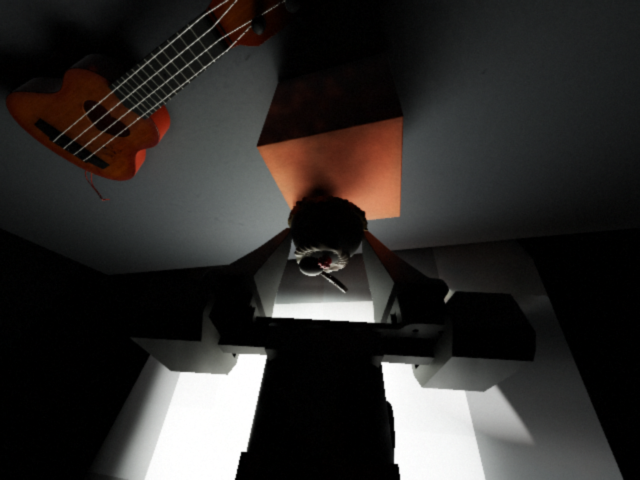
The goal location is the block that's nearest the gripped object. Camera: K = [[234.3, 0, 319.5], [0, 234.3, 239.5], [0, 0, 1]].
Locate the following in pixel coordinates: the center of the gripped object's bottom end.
x=328, y=222

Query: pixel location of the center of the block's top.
x=338, y=186

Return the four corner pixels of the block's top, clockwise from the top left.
x=254, y=146, x=404, y=114, x=400, y=217, x=300, y=228

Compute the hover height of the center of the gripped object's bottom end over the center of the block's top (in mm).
26.9 mm

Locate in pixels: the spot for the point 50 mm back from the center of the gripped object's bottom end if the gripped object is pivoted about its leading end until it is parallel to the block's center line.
x=325, y=278

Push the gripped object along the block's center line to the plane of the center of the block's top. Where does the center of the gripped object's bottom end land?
x=329, y=198

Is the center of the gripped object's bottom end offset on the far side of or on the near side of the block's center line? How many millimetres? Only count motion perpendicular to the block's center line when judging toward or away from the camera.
far side, 14.9 mm

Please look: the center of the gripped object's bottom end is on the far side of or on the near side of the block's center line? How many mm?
far side, 14.9 mm
